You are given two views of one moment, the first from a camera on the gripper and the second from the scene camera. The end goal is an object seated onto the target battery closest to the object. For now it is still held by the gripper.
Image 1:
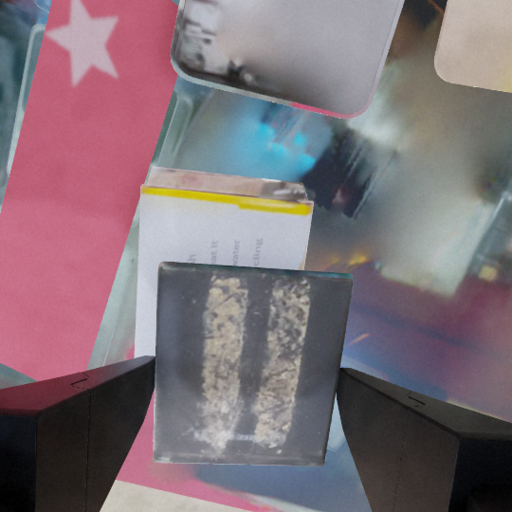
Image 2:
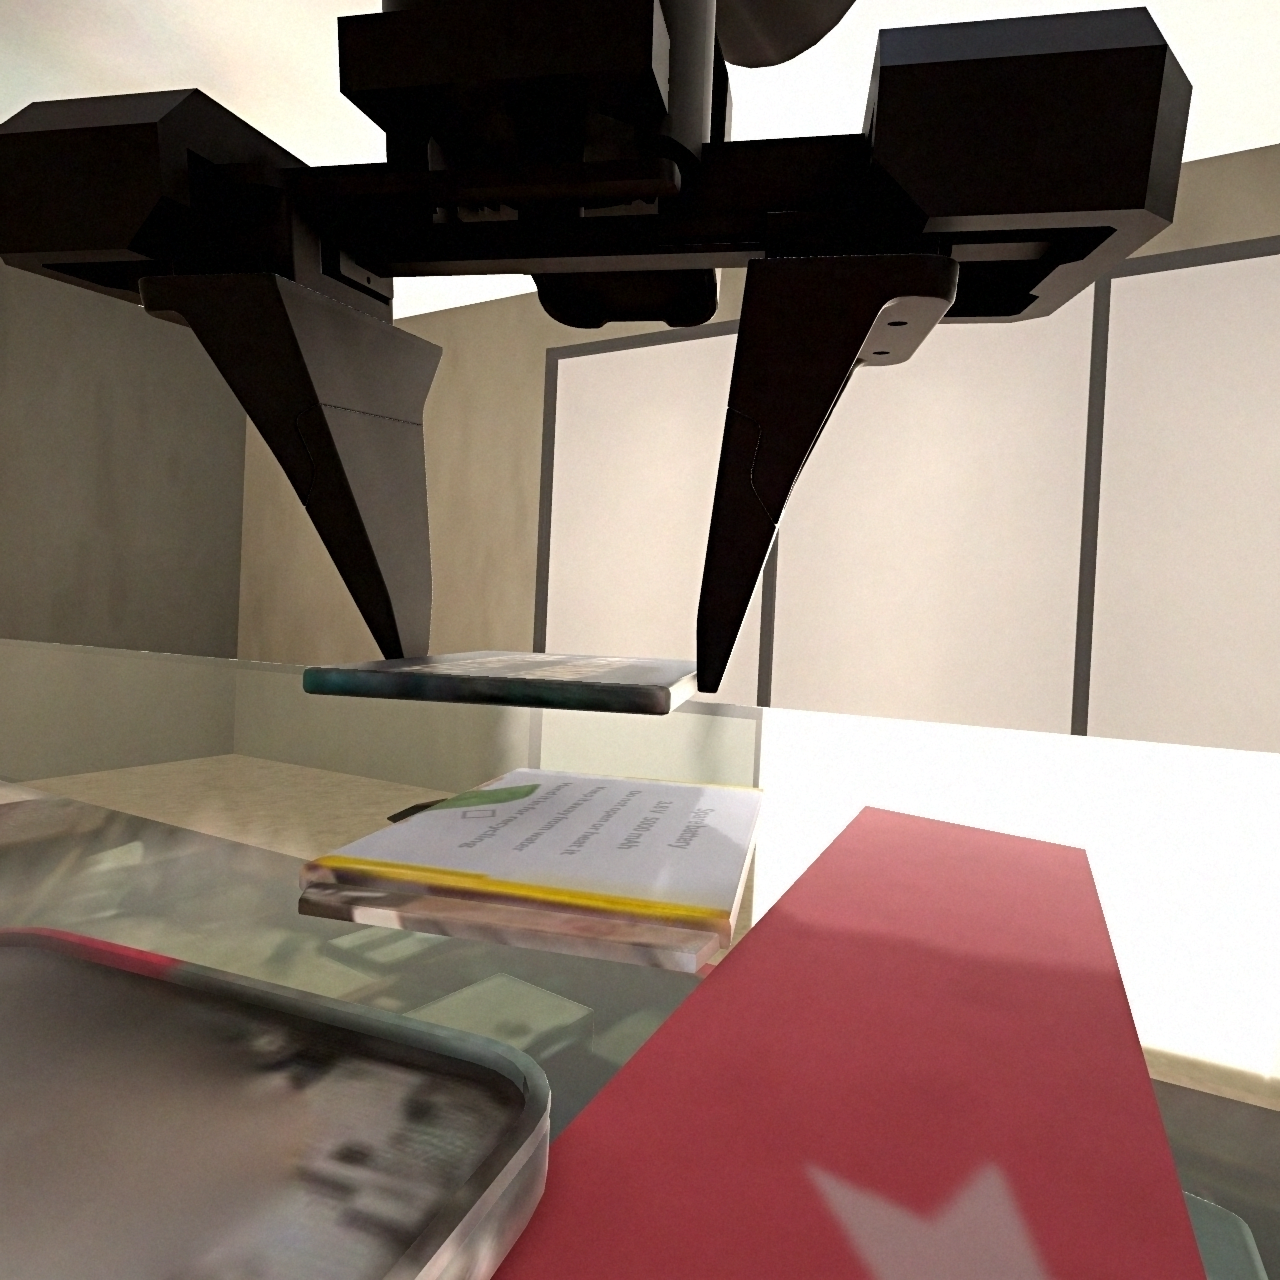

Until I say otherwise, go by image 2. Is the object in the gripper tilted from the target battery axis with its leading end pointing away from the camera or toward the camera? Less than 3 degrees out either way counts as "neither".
neither
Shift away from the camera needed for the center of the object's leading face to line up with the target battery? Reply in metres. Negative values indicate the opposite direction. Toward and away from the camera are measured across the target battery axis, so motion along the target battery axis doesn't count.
-0.014
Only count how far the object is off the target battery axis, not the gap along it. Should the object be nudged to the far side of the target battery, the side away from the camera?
No
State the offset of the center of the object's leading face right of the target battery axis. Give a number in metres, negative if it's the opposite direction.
-0.009
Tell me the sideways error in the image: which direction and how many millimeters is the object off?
Left, 9 mm
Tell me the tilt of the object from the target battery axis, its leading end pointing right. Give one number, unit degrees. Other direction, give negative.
1
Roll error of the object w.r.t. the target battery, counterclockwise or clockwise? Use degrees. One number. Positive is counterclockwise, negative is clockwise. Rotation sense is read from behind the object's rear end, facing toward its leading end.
1
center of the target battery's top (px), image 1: (218, 299)
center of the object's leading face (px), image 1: (248, 367)
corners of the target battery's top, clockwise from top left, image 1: (137, 185), (315, 202), (286, 394), (131, 385)
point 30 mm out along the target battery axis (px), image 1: (211, 350)
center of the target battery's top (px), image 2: (589, 816)
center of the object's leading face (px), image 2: (550, 685)
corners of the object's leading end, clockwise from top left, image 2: (297, 694), (483, 667), (717, 678), (669, 717)
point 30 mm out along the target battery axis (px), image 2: (597, 654)
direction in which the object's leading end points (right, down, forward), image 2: [-0.04, 1.00, 0.03]
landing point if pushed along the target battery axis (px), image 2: (545, 797)
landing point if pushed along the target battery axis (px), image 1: (249, 327)
